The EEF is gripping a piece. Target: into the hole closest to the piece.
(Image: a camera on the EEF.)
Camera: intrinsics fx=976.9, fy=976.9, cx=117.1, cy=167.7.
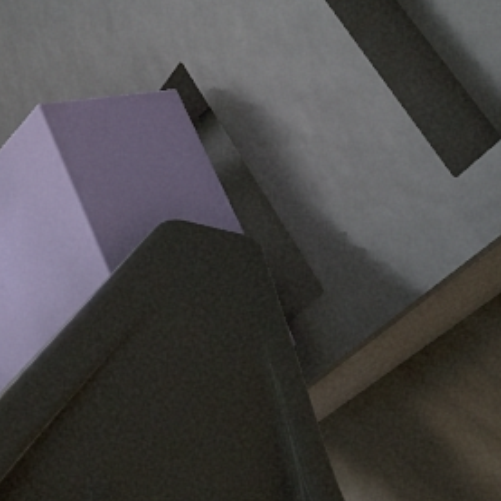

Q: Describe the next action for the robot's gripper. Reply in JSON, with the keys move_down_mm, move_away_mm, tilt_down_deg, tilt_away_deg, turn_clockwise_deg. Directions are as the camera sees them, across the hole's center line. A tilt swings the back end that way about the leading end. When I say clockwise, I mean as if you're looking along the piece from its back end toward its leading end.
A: {"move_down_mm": -1.9, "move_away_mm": 0.0, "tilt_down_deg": 0, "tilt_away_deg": 0, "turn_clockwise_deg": -8}

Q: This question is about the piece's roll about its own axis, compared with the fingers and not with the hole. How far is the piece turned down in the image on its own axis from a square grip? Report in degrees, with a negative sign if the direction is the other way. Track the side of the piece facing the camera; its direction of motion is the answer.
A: 1.1

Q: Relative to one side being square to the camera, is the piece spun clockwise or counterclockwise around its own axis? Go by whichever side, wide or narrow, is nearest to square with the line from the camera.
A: counterclockwise
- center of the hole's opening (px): (179, 246)
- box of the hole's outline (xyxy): [71, 60, 325, 417]
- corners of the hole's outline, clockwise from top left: (180, 60), (325, 291), (178, 417), (71, 212)
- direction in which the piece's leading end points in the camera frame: [0.78, -0.13, 0.61]
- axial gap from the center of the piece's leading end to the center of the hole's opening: 4 mm
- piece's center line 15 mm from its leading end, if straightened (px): (56, 293)
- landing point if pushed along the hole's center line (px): (183, 261)
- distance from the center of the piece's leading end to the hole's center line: 2 mm
